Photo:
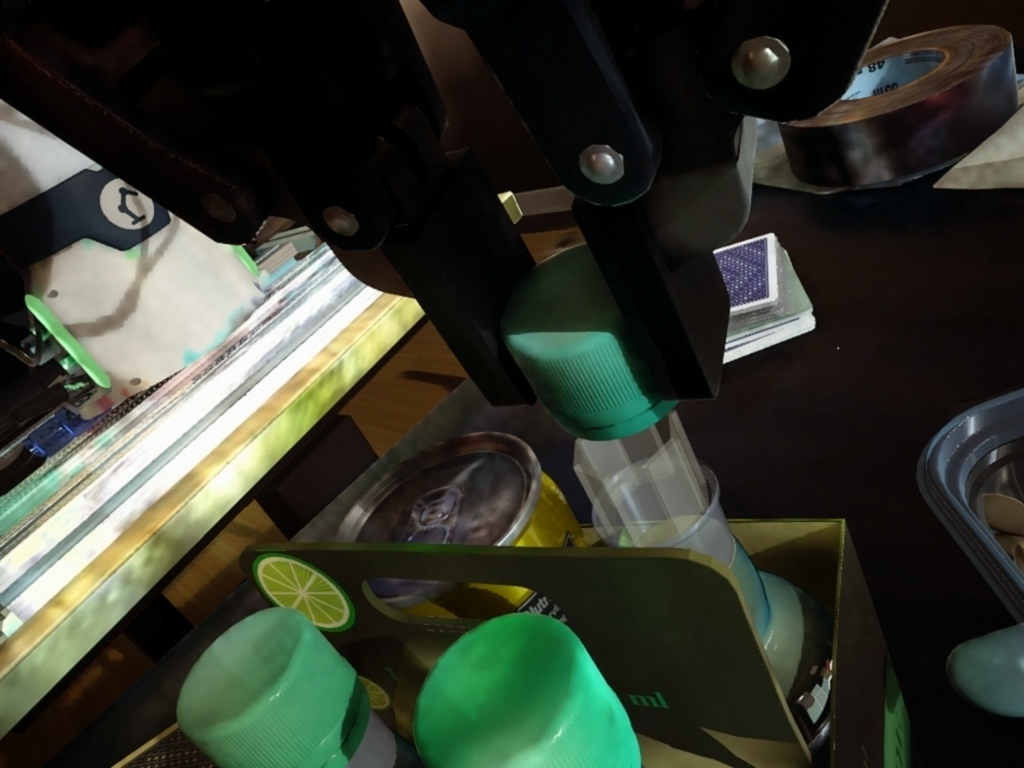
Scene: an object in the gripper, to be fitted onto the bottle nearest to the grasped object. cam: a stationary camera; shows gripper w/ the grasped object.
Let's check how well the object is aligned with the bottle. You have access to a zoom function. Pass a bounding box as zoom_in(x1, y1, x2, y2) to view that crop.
zoom_in(460, 250, 760, 550)
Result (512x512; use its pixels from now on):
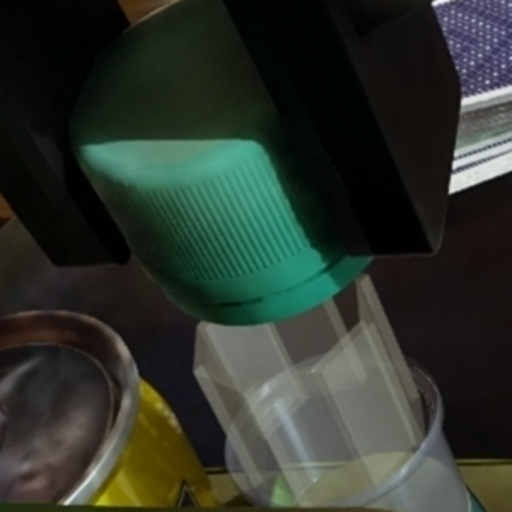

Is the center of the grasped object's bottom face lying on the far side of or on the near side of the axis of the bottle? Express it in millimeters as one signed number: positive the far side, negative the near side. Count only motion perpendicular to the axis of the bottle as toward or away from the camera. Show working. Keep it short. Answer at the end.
Leading end at x=271, y=225, bottle at x=281, y=323
Gap along the axis ≈ 11.8 mm
Pushed straight on, it lands at x=312, y=314
Its miss has a component of 5.0 px to the near side
Scale that way ≈ 5.57 px/mm
Offset = 5.0 / 5.57 = 0.9 mm
Final answer: -0.9

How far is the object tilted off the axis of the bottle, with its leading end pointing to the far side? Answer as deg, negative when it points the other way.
13

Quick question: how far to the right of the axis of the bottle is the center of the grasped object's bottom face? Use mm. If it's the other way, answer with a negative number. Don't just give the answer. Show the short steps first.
Leading end at x=271, y=225, bottle at x=281, y=323
Gap along the axis ≈ 11.8 mm
Pushed straight on, it lands at x=312, y=314
Its miss has a component of 31.8 px right
Scale that way ≈ 9.74 px/mm
Offset = 31.8 / 9.74 = 3.3 mm
Final answer: 3.3
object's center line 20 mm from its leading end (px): x=193, y=81
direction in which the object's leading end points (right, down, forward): [0.43, 0.64, 0.64]
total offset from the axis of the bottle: 3.4 mm
